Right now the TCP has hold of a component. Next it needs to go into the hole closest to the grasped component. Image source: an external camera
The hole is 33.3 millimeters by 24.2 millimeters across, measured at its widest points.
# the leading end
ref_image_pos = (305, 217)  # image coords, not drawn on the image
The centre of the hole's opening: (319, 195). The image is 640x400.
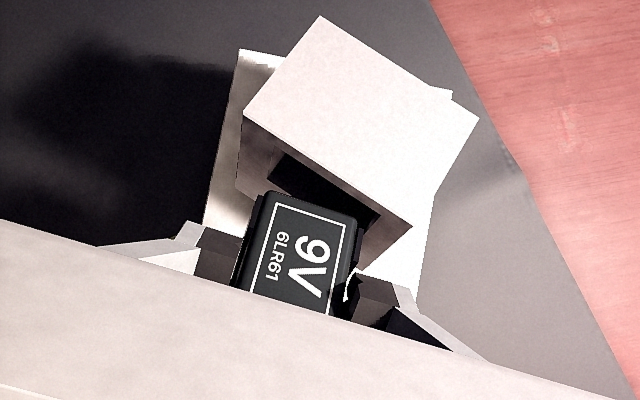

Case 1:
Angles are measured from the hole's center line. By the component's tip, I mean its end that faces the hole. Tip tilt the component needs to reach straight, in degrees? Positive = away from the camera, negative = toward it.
-16°
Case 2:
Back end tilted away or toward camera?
toward
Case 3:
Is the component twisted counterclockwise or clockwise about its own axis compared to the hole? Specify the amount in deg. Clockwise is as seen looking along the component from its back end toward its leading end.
1 degree clockwise
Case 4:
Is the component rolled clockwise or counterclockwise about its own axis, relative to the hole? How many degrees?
1 degree clockwise
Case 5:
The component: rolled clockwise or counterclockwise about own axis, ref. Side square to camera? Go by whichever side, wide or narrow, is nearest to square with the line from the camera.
Clockwise
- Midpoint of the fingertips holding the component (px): (290, 278)
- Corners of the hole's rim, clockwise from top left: (274, 145), (381, 215), (359, 240), (266, 178)
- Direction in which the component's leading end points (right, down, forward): [0.19, -0.79, 0.58]
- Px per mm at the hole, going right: 3.6
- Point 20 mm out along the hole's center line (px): (280, 253)
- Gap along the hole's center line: 7.7 mm
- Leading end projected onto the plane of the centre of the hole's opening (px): (319, 196)
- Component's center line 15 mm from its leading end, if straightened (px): (275, 261)
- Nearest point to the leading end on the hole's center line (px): (304, 217)
